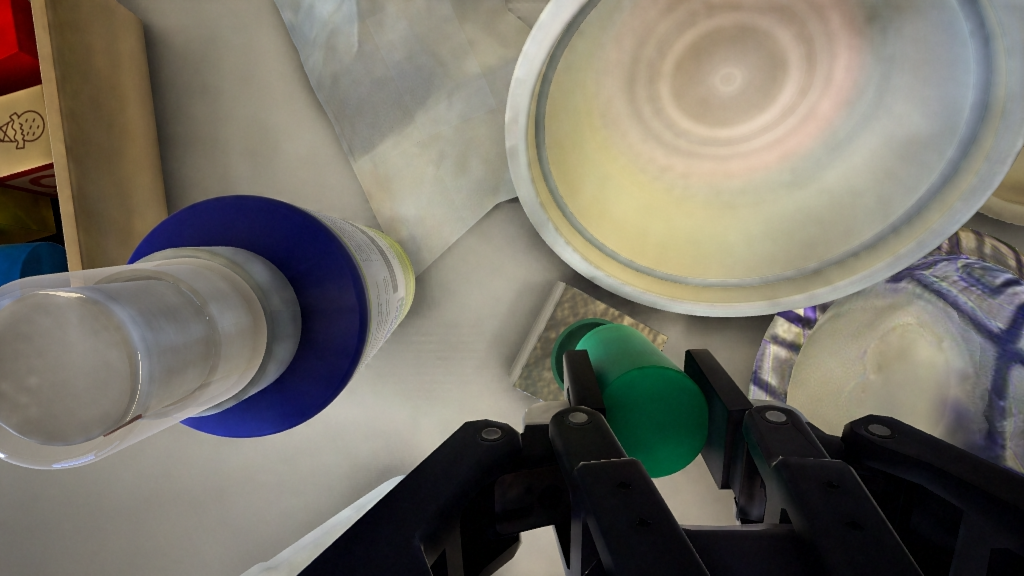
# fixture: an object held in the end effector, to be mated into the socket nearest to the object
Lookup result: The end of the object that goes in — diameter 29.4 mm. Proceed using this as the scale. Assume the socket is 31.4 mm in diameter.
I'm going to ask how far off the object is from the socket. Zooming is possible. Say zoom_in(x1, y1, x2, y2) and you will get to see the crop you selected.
zoom_in(500, 230, 730, 460)
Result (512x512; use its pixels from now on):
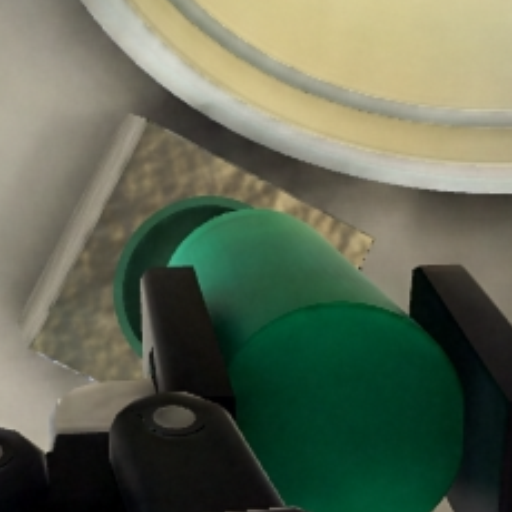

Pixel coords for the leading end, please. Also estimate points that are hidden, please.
[252, 299]

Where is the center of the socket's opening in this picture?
[207, 290]

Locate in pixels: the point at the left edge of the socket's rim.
[122, 291]

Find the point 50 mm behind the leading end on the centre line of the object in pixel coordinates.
[322, 403]

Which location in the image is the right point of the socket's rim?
[290, 288]

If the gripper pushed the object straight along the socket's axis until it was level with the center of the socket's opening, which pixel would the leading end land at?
[205, 265]

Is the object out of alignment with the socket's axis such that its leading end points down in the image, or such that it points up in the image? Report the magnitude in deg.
Up, 3°

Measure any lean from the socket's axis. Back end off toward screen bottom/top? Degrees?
Toward screen bottom, 3°

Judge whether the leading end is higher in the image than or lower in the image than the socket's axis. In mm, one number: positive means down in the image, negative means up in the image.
-4.6

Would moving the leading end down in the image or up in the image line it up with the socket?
Down

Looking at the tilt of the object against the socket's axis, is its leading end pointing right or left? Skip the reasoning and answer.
Right

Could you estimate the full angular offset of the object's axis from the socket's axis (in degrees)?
7°
